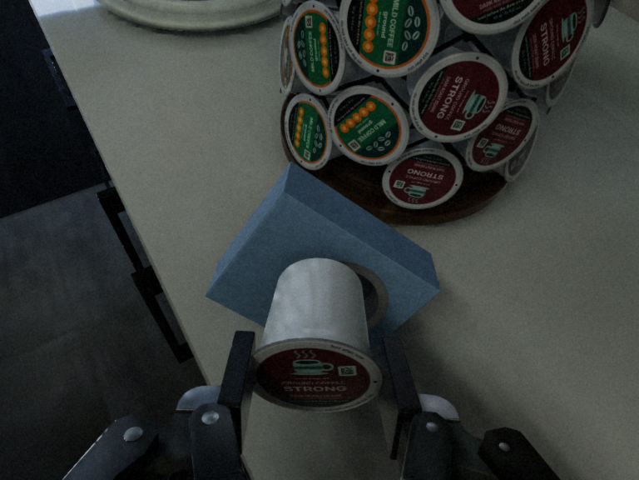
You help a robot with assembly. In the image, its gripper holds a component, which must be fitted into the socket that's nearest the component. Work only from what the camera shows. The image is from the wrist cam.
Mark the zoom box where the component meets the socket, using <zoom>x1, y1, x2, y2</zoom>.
<zoom>120, 110, 430, 420</zoom>
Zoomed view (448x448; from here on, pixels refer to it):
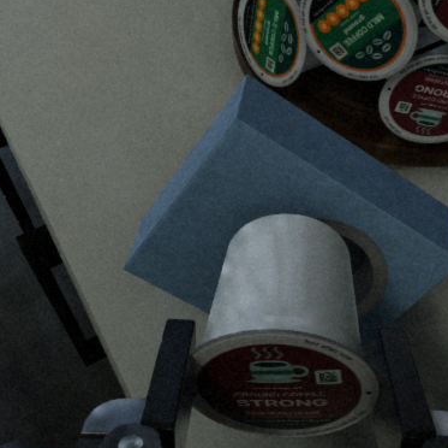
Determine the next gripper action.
Swing the component's rear end 10 deg to the near side, pivoting on its leading end. Move the component 8.5 mm right and 22.7 mm to the far side. Then guide it straight in.
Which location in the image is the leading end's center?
(288, 254)
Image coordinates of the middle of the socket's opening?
(314, 277)
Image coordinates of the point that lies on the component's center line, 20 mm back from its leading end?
(284, 309)
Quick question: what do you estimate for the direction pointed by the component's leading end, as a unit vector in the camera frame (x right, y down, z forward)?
[0.06, -0.69, 0.72]
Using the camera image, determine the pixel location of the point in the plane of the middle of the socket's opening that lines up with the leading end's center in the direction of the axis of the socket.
(291, 222)
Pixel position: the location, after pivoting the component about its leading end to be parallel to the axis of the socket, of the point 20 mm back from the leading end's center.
(285, 301)
